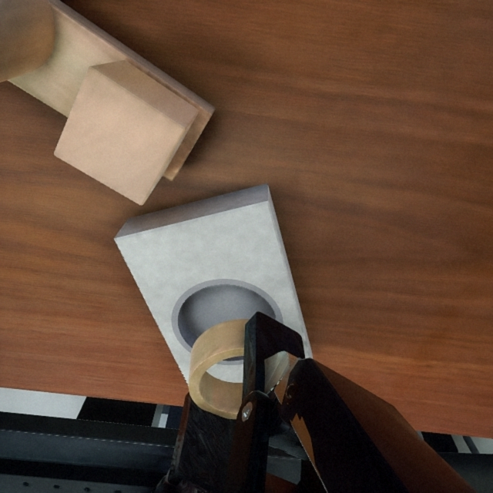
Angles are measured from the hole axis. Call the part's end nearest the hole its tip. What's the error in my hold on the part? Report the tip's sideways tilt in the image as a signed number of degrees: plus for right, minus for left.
-6°

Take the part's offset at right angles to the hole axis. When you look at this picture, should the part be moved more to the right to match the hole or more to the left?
left

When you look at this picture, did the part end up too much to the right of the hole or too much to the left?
right

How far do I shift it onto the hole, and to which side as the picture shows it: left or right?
7.0 mm to the left

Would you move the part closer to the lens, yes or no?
No

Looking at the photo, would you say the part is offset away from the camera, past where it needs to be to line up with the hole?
No

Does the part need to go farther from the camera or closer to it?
Farther from the camera, by 1.1 mm.

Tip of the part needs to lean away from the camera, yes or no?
Yes
